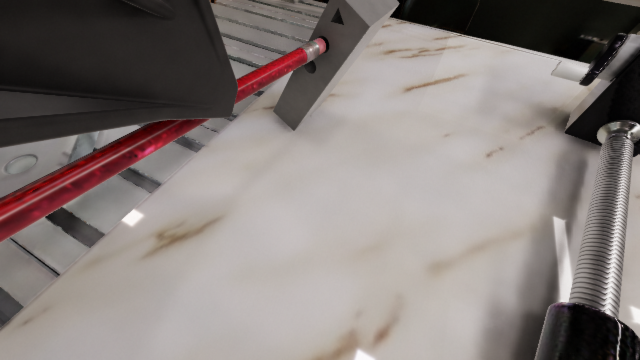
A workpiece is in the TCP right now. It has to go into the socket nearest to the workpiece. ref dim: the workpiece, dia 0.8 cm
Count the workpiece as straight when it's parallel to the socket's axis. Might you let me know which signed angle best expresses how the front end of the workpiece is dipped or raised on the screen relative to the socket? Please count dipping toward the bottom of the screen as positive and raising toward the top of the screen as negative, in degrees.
+3.4°

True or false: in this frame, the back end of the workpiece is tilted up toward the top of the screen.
True

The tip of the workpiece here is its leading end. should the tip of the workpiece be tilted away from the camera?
no

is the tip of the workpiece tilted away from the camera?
yes
